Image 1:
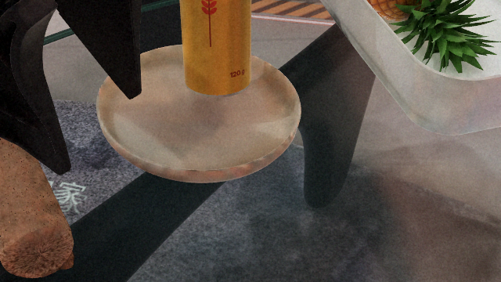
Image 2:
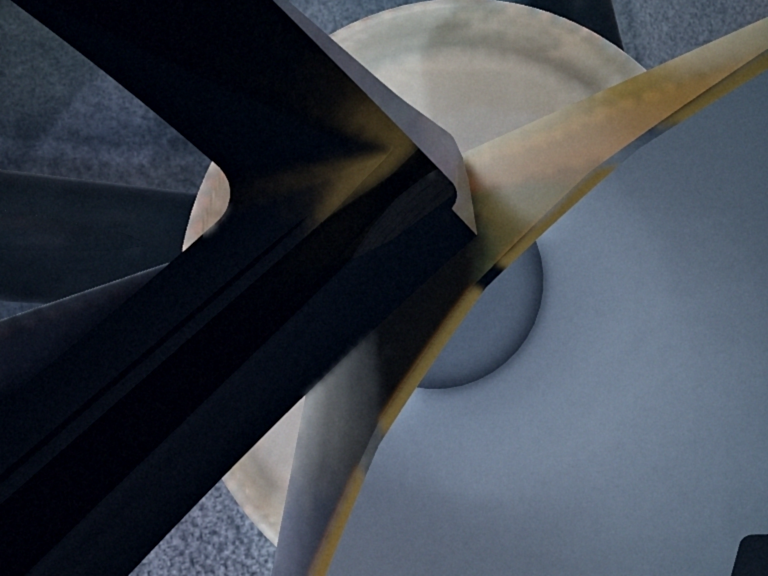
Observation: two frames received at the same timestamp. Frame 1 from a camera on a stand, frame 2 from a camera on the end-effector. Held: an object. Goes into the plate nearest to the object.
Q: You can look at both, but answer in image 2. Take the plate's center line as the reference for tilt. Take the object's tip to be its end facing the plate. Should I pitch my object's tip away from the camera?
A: No.
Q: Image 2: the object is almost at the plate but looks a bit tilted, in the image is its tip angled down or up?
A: its tip is angled up.
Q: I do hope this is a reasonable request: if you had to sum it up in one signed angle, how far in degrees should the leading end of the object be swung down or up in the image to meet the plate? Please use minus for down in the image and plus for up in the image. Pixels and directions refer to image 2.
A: -7°
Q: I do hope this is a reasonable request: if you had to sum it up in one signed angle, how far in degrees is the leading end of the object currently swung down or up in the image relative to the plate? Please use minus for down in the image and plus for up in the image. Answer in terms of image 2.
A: +7°
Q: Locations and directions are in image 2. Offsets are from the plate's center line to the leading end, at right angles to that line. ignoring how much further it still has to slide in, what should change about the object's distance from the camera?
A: make it farther
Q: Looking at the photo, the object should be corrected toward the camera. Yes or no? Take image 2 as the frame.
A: No
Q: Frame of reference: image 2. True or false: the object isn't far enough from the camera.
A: True
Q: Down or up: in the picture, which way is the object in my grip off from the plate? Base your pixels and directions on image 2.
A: up
